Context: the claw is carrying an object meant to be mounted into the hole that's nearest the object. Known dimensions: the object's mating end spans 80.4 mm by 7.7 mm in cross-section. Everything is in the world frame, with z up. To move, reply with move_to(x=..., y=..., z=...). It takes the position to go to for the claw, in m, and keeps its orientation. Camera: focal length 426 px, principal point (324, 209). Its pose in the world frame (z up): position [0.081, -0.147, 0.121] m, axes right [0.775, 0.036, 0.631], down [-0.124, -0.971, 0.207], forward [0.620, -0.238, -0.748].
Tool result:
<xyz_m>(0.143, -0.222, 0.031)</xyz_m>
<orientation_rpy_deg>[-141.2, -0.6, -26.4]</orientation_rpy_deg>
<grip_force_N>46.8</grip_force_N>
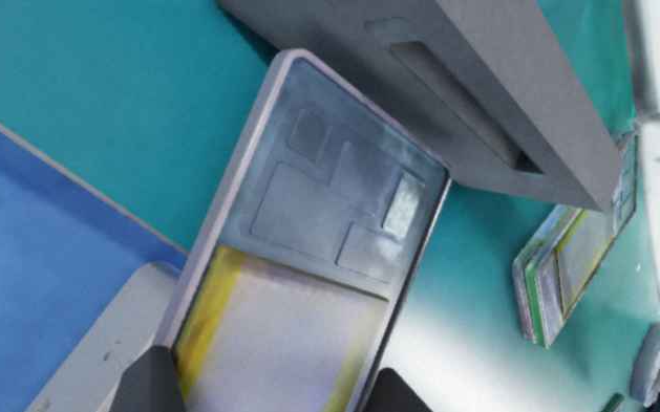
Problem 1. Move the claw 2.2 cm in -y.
move_to(x=0.143, y=-0.244, z=0.031)
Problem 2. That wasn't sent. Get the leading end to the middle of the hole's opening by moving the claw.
move_to(x=0.164, y=-0.222, z=0.050)
